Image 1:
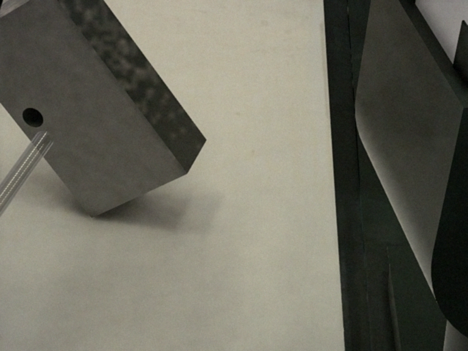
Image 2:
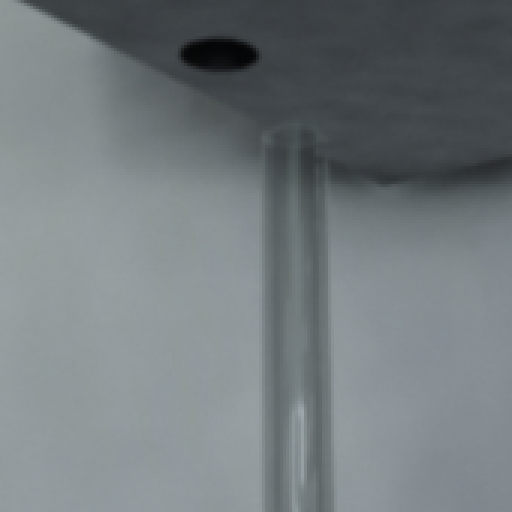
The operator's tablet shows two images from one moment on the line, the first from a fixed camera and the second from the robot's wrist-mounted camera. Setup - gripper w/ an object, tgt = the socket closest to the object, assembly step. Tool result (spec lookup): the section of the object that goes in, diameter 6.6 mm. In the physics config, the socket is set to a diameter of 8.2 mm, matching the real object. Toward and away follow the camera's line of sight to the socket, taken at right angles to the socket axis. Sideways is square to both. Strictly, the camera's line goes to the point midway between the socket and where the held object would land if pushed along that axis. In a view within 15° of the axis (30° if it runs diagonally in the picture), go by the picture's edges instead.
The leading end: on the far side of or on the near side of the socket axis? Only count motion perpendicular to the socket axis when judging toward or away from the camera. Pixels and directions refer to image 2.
Far side
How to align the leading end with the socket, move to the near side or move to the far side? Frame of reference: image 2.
Near side
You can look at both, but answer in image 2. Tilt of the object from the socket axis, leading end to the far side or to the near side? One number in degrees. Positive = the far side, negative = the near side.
0
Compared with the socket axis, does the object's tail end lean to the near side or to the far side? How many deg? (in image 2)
0°
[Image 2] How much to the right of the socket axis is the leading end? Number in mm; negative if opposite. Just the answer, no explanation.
+7.8
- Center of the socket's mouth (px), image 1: (32,117)
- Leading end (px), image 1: (44,138)
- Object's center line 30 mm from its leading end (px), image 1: (10,185)
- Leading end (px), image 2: (293,135)
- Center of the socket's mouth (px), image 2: (219,55)
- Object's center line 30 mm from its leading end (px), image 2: (297,431)
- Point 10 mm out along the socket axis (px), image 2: (216,145)
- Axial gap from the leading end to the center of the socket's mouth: 7.8 mm
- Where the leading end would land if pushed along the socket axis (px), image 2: (293,66)
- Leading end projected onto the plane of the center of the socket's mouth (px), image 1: (53,127)
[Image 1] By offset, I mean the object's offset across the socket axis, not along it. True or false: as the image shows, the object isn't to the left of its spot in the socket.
True
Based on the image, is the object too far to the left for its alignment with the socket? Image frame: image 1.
No
